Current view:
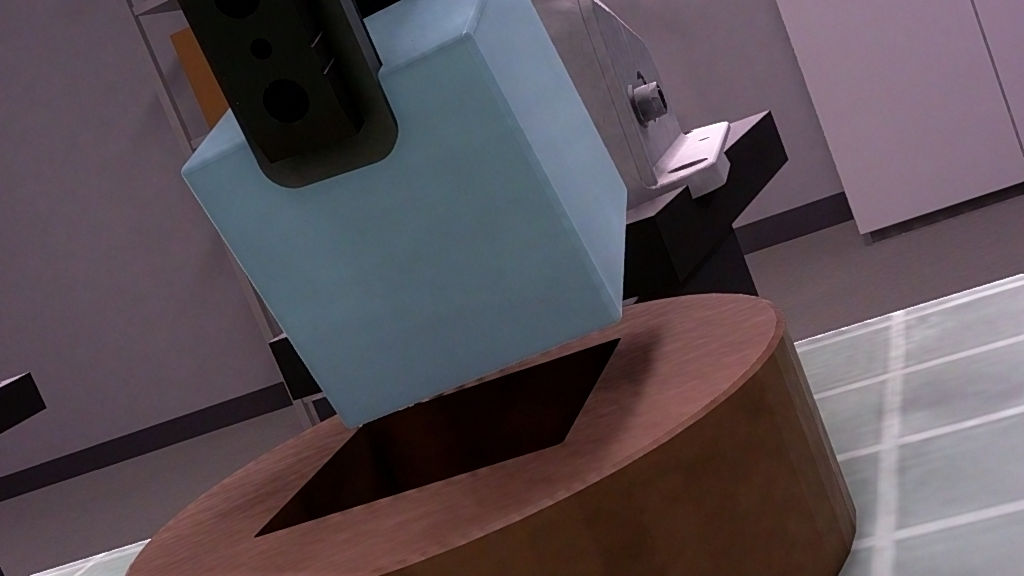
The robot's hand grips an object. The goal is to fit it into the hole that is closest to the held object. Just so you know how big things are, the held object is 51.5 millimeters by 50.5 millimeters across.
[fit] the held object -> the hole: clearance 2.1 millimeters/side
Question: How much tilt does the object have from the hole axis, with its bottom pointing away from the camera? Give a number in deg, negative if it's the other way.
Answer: 13
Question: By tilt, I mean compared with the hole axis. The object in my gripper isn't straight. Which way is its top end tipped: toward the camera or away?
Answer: Toward the camera.
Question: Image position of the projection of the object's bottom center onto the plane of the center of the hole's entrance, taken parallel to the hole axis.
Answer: (530, 386)
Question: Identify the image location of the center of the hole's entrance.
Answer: (450, 430)
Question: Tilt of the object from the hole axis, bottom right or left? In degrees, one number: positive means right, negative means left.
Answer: 7
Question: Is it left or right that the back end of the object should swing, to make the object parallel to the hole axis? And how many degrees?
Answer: right, 7°
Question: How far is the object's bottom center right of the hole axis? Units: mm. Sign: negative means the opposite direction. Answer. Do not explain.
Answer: 15.9
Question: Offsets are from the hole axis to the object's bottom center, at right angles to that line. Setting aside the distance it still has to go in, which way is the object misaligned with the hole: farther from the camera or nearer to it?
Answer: Farther
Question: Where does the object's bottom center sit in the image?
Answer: (497, 304)
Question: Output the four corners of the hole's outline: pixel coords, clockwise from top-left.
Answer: (366, 420), (622, 336), (562, 443), (251, 539)
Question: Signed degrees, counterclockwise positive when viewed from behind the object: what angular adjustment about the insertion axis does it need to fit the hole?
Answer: -2
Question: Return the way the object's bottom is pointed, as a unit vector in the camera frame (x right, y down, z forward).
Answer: [0.46, 0.81, 0.37]
